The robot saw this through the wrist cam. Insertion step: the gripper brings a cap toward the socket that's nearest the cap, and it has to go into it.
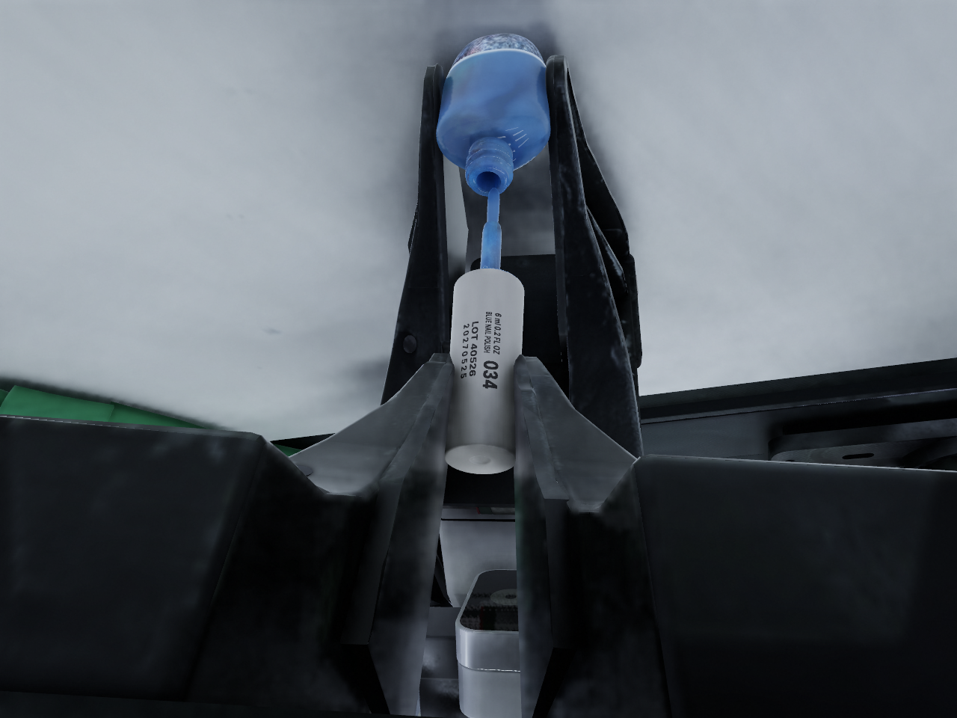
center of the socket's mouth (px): [488, 181]
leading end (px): [494, 189]
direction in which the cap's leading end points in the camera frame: [0.05, -0.84, 0.54]
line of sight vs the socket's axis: 41°
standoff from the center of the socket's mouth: 0.02 cm
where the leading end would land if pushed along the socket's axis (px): [494, 188]
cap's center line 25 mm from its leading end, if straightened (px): [489, 260]
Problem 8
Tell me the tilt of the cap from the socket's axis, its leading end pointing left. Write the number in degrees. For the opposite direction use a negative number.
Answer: 1
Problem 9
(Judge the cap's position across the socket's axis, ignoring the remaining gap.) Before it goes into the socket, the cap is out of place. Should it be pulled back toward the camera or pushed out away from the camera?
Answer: Pulled back
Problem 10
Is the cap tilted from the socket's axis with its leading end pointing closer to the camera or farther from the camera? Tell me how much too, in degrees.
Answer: 1° closer
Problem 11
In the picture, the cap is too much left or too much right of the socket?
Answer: Too much right
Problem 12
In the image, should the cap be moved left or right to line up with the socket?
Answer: Left
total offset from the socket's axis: 0.29 cm
